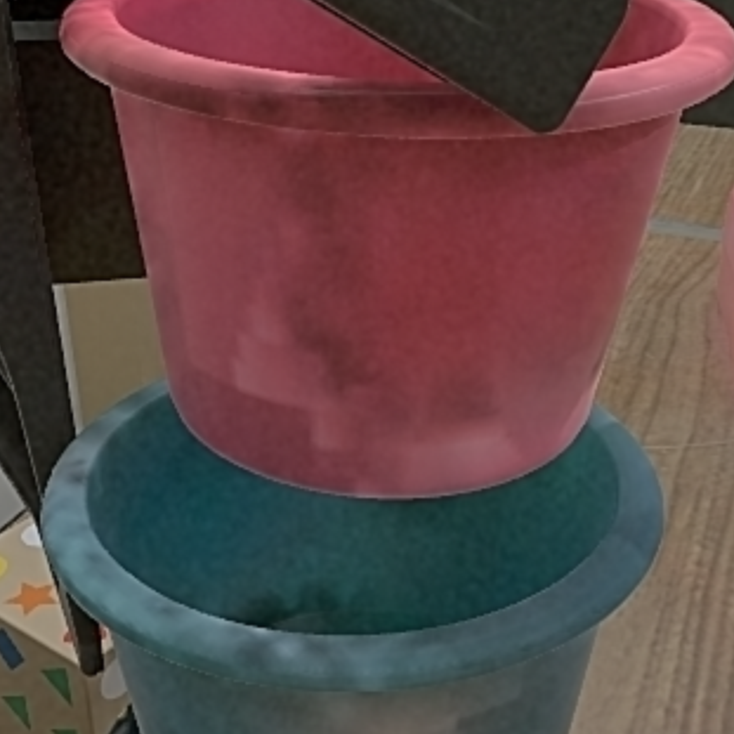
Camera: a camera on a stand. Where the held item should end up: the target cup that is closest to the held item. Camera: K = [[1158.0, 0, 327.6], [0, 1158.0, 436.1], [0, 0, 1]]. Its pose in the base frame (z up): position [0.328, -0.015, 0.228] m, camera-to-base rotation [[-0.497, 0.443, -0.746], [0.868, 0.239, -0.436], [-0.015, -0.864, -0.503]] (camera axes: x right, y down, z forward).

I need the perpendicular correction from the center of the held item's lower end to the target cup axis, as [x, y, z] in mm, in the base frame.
[9.0, 0.7, 0.0]
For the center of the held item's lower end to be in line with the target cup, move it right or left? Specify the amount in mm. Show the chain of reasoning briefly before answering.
Lower end at (378, 384), target cup at (350, 466)
Gap along the axis ≈ 7.2 mm
Pushed straight in, it lands at (378, 433)
Its miss has a component of 28.3 px right
Scale that way ≈ 7.84 px/mm
Offset = 28.3 / 7.84 = 3.6 mm
=> 3.6 mm left
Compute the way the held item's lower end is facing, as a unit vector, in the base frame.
[-0.01, -0.05, -1.00]
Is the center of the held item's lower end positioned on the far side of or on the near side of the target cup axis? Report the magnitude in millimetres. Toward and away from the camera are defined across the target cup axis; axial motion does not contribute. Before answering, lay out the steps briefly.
Lower end at (378, 384), target cup at (350, 466)
Gap along the axis ≈ 7.2 mm
Pushed straight in, it lands at (378, 433)
Its miss has a component of 33.3 px to the far side
Scale that way ≈ 4.02 px/mm
Offset = 33.3 / 4.02 = 8.3 mm
=> 8.3 mm to the far side
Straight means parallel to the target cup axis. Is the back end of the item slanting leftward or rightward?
It slants rightward.
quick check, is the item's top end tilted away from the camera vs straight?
no
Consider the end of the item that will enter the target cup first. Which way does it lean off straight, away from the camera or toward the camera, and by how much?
Away from the camera, 2°
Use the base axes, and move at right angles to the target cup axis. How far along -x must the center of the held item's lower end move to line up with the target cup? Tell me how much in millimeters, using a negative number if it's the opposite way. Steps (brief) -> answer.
Move right ≈ -3.6 mm, along [-0.47, 0.88, 0.00]
Move to the far side ≈ -8.3 mm, along [-0.88, -0.47, 0.00]
x: -3.6 × -0.47 + -8.3 × -0.88 = 9.0 mm
=> -9.0
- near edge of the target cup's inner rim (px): (346, 637)
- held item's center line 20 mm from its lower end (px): (386, 237)
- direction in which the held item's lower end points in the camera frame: [-0.02, 0.85, 0.53]
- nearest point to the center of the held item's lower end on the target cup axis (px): (349, 416)
